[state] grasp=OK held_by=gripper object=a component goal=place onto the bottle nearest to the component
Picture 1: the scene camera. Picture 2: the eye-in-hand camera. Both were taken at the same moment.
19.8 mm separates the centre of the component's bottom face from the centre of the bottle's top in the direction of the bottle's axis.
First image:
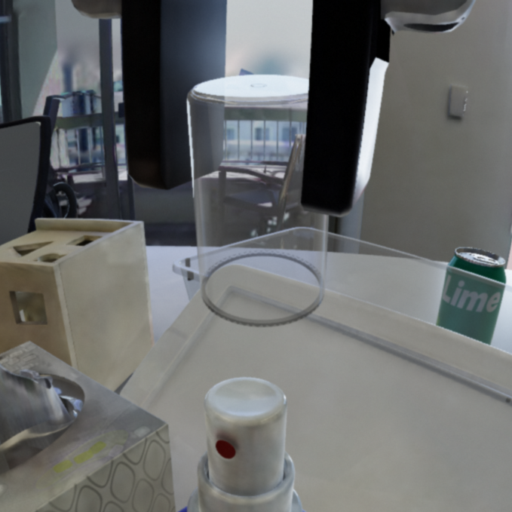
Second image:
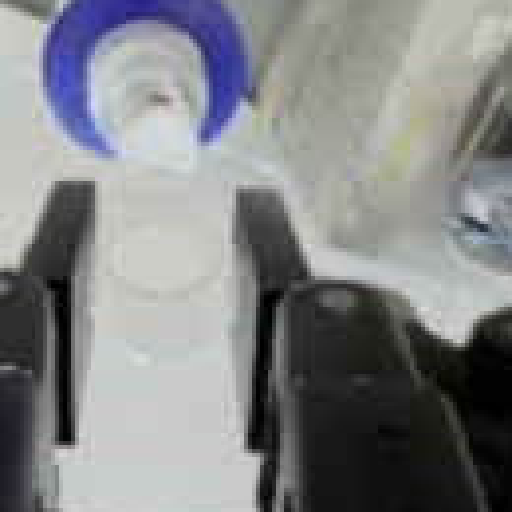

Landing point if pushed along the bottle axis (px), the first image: (259, 377)
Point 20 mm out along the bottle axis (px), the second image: (163, 193)
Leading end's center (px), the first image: (262, 286)
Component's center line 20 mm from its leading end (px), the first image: (261, 187)
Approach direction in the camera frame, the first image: [0.01, 0.86, 0.51]
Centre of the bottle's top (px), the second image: (157, 150)
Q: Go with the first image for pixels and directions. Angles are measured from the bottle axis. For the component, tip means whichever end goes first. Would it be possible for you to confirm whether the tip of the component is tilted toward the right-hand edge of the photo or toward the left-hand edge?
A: It is tilted toward the right-hand edge.
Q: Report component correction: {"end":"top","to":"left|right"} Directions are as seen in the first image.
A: {"end":"top","to":"right"}
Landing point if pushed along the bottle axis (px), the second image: (155, 188)
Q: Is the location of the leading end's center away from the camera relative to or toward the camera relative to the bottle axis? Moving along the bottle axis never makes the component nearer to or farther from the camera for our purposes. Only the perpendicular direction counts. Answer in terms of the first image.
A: Away
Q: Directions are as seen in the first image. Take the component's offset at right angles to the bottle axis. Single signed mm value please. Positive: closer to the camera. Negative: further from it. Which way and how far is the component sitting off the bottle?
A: -7.3
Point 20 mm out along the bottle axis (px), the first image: (247, 300)
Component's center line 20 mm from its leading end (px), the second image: (162, 262)
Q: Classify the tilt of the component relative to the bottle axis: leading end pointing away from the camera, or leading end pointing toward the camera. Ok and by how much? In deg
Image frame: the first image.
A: 15° away
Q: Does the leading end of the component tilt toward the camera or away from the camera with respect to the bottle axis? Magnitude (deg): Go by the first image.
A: 15° away
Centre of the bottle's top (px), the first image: (245, 397)
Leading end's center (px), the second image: (161, 234)
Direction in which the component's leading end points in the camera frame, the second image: [-0.07, -0.22, 0.97]
